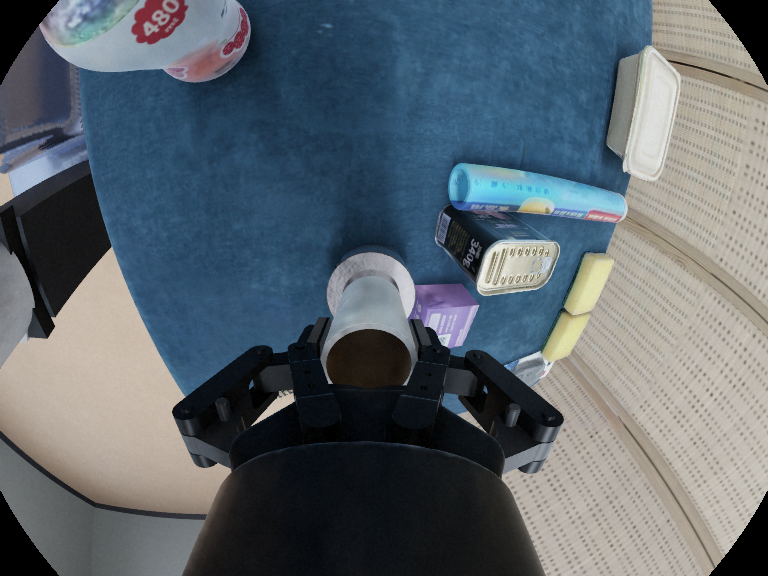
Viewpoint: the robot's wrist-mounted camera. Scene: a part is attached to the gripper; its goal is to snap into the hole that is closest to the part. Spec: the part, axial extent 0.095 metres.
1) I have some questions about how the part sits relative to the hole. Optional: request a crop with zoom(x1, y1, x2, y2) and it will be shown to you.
zoom(290, 240, 460, 410)
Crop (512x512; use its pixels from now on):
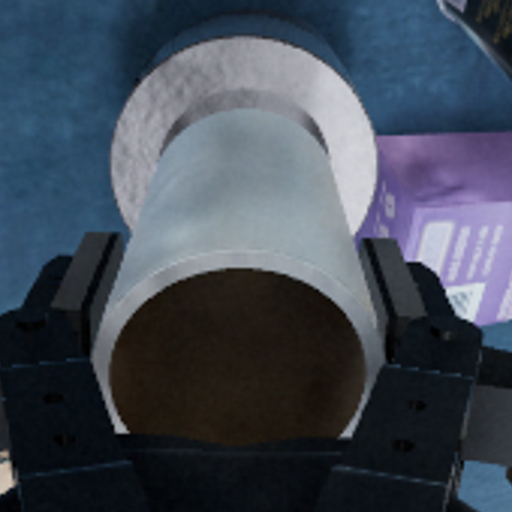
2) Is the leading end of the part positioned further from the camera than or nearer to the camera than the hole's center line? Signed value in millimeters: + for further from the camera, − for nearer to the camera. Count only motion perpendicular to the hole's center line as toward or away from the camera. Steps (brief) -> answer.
Leading end at (242,194), hole at (243,169)
Gap along the axis ≈ 32.4 mm
Pushed straight in, it lands at (244,158)
Its miss has a component of 10.9 px nearer to the camera
Scale that way ≈ 3.28 px/mm
Offset = 10.9 / 3.28 = 3.3 mm
So: -3.3
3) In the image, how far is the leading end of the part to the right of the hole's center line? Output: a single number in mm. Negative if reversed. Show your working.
Leading end at (242,194), hole at (243,169)
Gap along the axis ≈ 32.4 mm
Pushed straight in, it lands at (244,158)
Its miss has a component of 0.2 px to the right
Scale that way ≈ 3.43 px/mm
Offset = 0.2 / 3.43 = 0.1 mm
So: 0.1
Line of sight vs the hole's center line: 17°
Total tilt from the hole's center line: 1°
